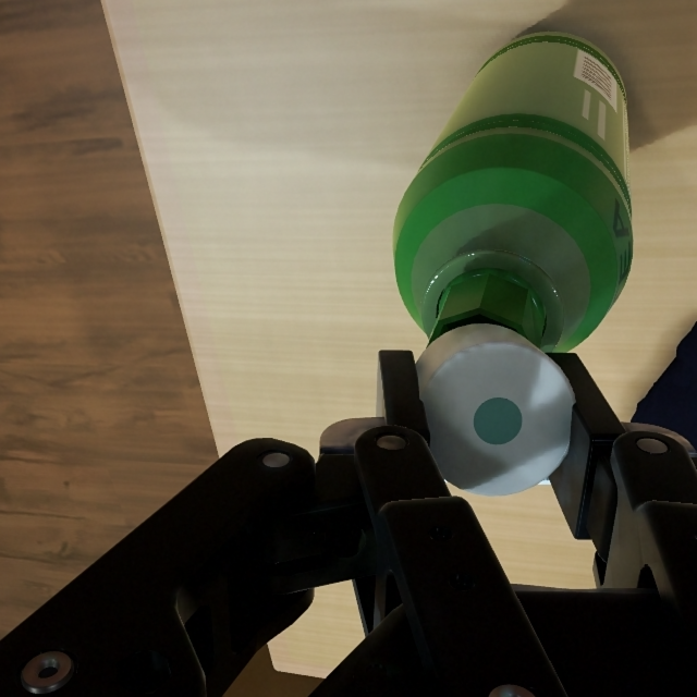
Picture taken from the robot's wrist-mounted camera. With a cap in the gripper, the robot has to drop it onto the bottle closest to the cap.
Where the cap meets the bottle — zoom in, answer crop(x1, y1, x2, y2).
crop(397, 270, 697, 570)
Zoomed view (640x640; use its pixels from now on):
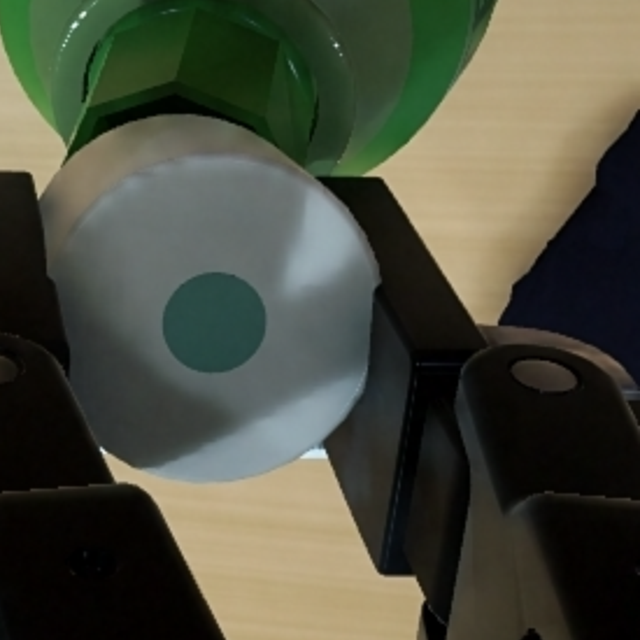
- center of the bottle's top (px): (175, 188)
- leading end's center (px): (173, 263)
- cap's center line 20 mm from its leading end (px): (212, 320)
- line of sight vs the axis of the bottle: 32°
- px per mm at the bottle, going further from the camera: 8.3
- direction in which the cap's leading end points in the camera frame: [-0.01, -0.19, 0.98]
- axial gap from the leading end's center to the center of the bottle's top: 9.8 mm
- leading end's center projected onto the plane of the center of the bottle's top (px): (186, 211)
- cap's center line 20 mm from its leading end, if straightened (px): (142, 388)

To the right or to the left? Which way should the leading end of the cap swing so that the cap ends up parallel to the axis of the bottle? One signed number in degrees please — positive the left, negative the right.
-13

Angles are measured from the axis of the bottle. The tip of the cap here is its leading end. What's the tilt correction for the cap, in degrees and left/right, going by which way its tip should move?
13° right

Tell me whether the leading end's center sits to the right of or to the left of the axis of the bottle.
right

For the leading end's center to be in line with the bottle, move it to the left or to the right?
left

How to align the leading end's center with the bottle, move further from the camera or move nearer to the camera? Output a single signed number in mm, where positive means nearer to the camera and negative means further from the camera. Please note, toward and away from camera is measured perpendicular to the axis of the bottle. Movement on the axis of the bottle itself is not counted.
2.4

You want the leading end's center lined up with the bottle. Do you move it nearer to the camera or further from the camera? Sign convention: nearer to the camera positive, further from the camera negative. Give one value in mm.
2.4

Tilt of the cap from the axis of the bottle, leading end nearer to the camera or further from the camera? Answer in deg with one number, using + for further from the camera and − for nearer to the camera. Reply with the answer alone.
23

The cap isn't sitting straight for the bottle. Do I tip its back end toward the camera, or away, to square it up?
Away
